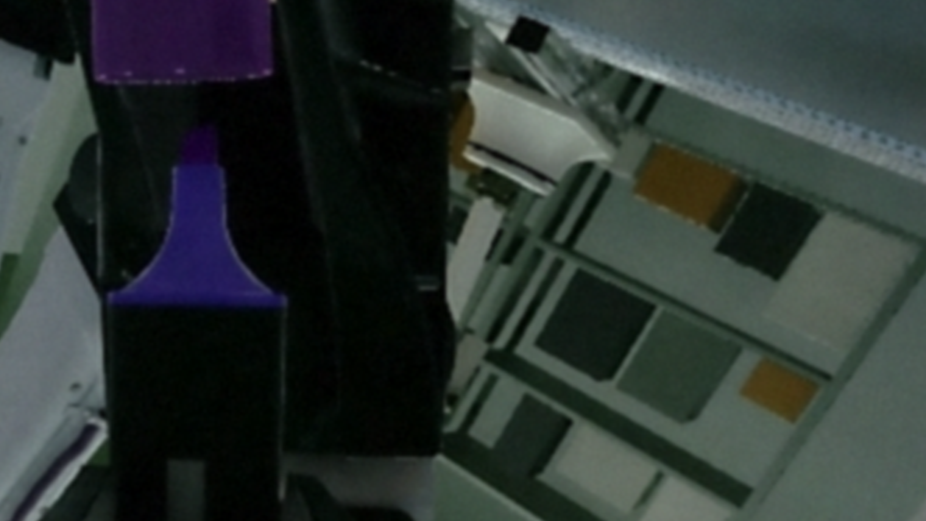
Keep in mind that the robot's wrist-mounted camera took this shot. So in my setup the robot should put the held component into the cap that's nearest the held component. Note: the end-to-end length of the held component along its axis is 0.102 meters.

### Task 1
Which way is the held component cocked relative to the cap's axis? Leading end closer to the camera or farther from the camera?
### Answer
Farther
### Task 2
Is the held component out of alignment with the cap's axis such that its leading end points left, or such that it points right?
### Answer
Right
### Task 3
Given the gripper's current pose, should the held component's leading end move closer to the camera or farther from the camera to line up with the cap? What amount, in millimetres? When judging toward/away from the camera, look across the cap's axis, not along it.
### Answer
Hard to tell from this view: somewhere between 11.0 mm closer and 6.0 mm farther. I'd look again from closer, or from another side.
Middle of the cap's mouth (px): x=183, y=76
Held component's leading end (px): x=200, y=124
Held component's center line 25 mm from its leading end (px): x=197, y=288
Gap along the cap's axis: 7.1 mm
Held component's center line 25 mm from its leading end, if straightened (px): x=206, y=287
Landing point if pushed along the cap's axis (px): x=198, y=75
